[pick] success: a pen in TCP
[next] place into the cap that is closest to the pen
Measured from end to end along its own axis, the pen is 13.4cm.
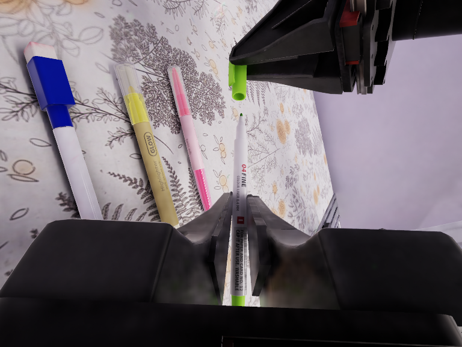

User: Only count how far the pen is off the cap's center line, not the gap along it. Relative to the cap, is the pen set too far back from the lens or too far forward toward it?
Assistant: Too far back from the lens, 3.7 mm.

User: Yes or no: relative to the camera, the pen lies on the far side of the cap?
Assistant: Yes

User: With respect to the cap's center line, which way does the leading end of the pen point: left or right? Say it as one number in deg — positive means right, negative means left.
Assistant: -0.1

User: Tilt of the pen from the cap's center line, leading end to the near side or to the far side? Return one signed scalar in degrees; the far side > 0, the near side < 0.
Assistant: -0.5

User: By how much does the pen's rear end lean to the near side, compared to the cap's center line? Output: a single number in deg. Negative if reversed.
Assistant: -0.5

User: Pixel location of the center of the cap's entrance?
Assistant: (238, 96)

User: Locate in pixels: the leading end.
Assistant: (241, 113)

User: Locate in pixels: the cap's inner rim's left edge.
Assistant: (233, 96)

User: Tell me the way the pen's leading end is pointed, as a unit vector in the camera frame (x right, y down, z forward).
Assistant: [0.03, -0.96, 0.28]

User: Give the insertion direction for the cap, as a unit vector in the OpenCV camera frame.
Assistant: [0.03, -0.96, 0.29]

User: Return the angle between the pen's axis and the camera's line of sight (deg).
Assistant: 58.1 degrees

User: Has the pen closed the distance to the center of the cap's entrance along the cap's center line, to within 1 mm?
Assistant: No

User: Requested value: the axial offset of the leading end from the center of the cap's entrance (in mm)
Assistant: 12.2 mm

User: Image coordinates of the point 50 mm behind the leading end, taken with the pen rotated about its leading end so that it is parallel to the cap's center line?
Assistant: (240, 174)

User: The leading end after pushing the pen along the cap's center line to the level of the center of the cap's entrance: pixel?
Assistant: (241, 99)
